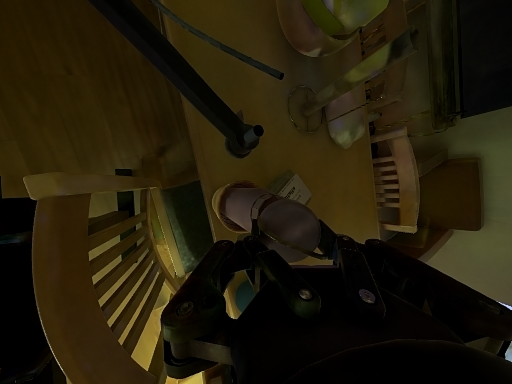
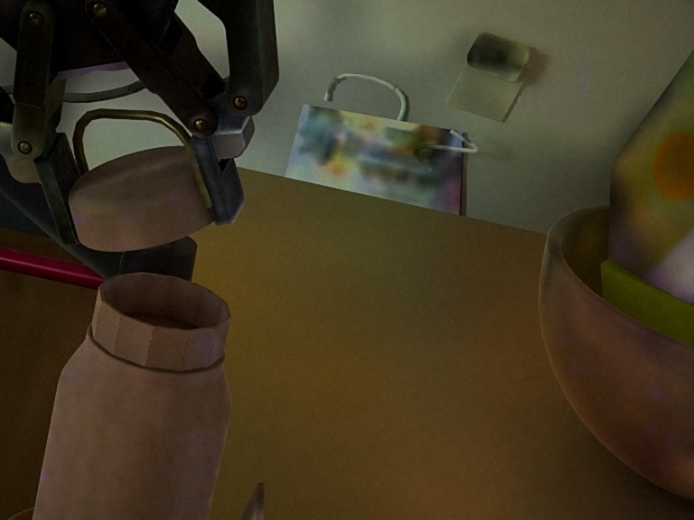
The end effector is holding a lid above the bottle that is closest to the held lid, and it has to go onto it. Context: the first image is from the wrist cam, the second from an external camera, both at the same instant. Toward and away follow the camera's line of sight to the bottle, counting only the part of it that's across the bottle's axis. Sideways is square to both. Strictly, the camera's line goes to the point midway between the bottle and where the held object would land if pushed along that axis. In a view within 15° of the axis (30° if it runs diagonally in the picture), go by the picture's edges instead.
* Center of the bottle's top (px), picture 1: [275, 215]
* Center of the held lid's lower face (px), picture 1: [285, 227]
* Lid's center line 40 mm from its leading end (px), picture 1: [296, 245]
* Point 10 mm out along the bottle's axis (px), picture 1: [280, 216]
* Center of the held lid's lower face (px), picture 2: [153, 219]
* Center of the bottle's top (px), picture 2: [165, 301]
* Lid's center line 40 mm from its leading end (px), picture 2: [128, 123]
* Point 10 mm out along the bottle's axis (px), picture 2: [169, 278]
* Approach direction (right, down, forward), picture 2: [-0.22, 0.91, 0.37]
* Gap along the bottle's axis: 34.2 mm
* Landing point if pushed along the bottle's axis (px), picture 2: [137, 299]
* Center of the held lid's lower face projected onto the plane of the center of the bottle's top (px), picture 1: [269, 220]
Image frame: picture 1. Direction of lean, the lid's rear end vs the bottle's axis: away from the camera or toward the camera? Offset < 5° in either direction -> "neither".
Toward
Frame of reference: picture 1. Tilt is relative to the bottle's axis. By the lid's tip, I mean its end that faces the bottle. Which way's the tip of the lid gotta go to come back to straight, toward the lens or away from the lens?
Toward
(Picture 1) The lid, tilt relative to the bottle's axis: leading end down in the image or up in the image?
Up
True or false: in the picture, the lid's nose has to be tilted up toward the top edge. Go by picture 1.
False
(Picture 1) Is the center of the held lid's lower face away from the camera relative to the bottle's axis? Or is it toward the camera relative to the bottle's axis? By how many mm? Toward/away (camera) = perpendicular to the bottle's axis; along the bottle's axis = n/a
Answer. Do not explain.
Toward, 7.0 mm
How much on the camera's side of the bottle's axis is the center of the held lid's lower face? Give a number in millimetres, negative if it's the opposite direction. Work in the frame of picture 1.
7.0
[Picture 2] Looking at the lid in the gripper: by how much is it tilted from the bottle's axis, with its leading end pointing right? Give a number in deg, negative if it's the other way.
25
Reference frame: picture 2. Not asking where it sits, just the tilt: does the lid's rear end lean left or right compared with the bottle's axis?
Left
